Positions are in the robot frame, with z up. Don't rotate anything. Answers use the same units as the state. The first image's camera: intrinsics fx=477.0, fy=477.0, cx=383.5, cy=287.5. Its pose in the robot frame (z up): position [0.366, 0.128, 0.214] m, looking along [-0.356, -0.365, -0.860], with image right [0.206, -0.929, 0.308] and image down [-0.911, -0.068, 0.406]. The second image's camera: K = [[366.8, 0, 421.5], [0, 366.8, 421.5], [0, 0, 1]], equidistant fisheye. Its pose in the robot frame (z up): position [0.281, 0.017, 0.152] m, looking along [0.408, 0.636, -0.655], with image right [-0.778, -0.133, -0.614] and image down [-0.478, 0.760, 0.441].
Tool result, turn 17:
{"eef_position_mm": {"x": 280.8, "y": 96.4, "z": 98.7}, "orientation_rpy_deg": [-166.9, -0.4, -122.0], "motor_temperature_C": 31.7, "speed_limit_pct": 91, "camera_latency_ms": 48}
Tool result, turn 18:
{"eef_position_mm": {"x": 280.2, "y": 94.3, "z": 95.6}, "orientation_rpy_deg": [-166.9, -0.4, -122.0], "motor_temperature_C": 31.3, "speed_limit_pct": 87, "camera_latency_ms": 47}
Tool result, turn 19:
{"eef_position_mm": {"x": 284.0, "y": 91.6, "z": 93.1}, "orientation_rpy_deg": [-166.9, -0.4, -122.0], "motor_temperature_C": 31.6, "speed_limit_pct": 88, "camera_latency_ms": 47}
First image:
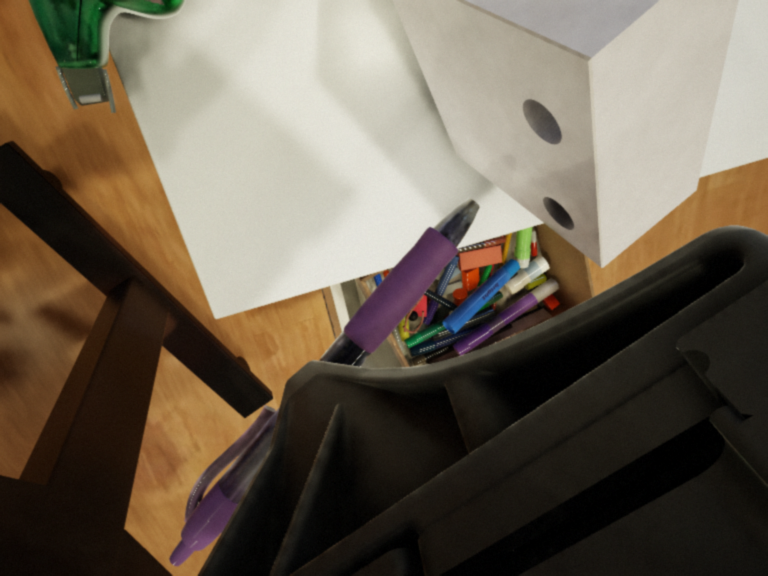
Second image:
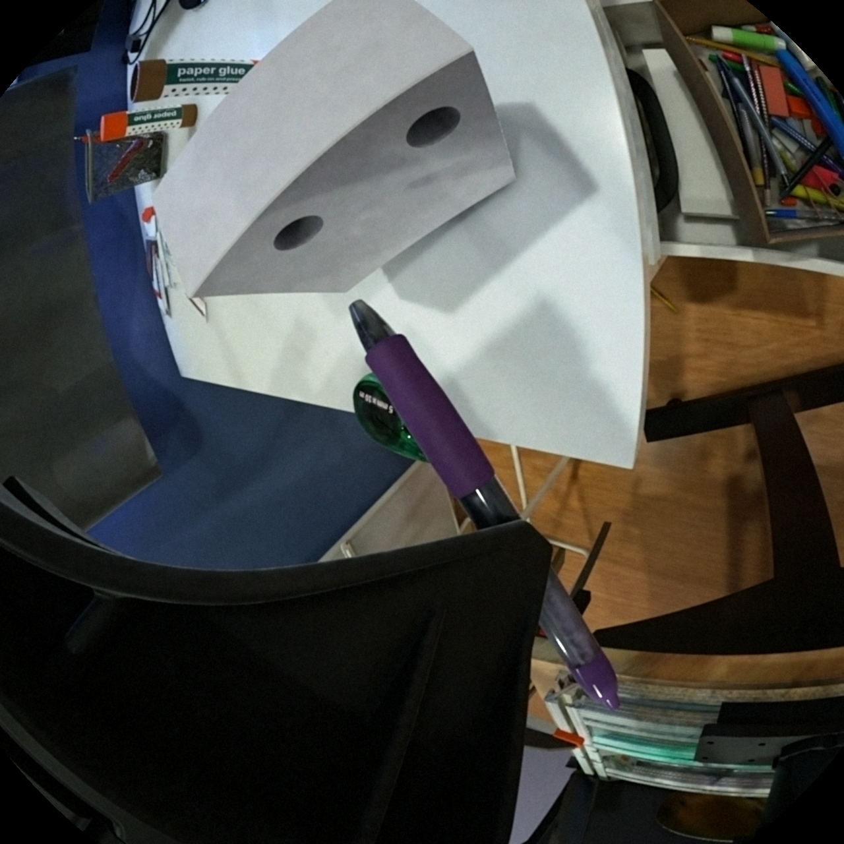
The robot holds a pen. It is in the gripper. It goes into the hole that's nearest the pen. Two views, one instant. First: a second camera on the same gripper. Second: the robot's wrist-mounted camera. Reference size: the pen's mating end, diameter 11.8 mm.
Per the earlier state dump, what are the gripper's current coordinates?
{"x": 284.0, "y": 91.6, "z": 93.1}
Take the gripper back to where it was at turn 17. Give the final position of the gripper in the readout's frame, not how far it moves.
{"x": 280.8, "y": 96.4, "z": 98.7}
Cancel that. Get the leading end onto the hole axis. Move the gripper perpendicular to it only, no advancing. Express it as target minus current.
{"x": 3.9, "y": 4.4, "z": -0.2}
